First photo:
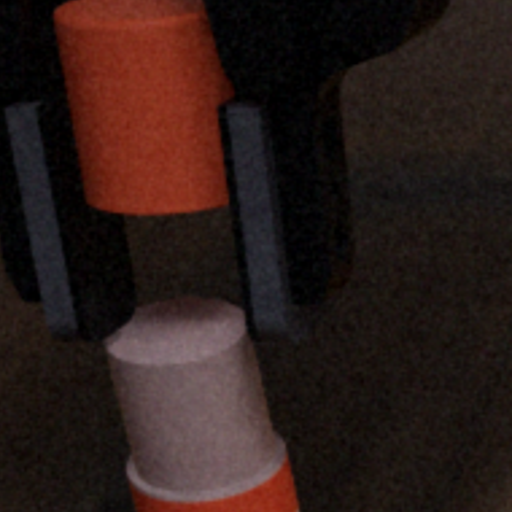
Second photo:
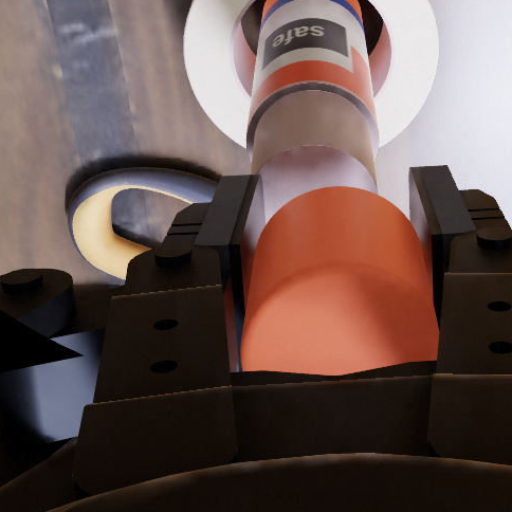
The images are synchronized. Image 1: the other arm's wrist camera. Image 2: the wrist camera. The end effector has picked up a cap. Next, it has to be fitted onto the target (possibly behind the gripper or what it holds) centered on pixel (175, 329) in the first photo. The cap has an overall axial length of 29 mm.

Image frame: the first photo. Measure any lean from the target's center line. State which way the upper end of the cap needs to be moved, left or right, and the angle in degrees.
Left, 3 degrees
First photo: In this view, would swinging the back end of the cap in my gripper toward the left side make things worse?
No
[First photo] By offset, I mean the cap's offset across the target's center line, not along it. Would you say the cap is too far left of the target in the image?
No
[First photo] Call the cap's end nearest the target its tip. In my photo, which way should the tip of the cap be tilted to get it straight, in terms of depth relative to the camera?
Away from the camera
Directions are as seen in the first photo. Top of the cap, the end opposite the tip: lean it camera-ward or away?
Camera-ward
